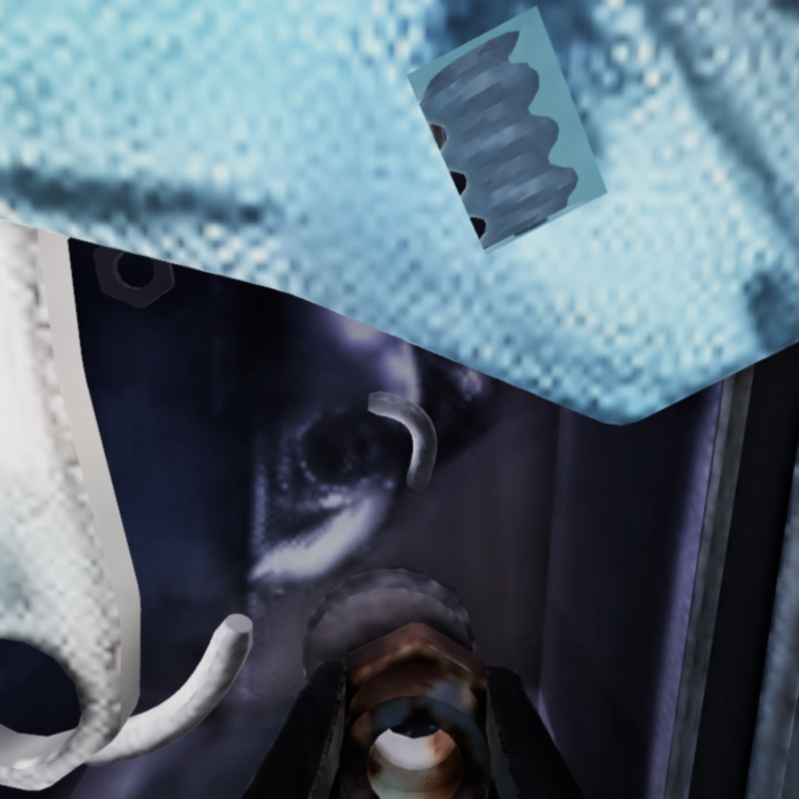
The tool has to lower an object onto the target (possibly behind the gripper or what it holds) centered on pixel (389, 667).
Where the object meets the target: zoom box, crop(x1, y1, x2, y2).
crop(240, 419, 620, 799)
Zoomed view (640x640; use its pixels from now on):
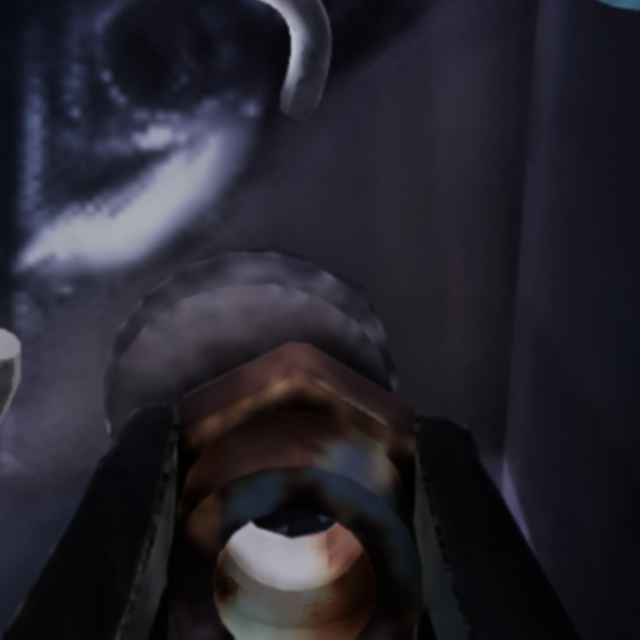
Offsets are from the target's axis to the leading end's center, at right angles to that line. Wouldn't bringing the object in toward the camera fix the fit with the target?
Yes
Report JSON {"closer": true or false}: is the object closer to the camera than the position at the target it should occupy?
{"closer": false}
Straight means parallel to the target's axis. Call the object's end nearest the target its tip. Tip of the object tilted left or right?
Right
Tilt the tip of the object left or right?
Left
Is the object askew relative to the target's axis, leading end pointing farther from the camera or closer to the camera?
Farther
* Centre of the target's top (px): (250, 417)
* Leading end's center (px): (293, 467)
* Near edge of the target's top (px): (243, 286)
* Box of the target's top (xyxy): [106, 288, 391, 537]
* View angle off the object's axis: 34°
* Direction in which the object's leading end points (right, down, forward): [0.03, -0.09, 1.00]
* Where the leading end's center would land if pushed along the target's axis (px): (292, 447)
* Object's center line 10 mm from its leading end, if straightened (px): (299, 548)
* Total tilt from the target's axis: 8°
